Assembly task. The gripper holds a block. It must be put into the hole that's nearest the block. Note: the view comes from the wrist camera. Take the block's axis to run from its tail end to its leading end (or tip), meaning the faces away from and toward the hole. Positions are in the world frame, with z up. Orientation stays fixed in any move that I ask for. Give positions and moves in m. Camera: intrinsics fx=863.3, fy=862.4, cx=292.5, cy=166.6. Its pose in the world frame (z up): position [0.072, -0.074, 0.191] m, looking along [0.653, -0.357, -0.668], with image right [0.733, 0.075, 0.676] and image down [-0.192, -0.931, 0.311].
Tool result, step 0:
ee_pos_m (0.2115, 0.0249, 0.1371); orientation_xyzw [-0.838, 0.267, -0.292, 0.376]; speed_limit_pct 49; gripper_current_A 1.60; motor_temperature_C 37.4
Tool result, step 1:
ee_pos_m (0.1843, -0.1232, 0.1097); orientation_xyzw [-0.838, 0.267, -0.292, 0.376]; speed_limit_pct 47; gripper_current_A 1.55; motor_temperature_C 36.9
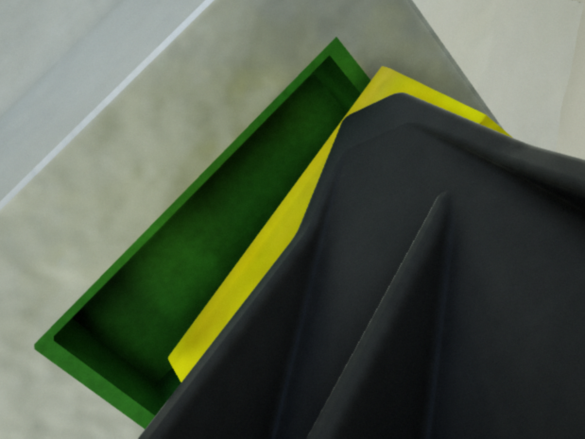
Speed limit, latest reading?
47%
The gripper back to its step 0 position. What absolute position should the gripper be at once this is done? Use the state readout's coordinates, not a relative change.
(0.2115, 0.0249, 0.1371)
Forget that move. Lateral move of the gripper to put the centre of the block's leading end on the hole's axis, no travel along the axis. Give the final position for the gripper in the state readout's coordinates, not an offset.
(0.1713, -0.1225, 0.1053)
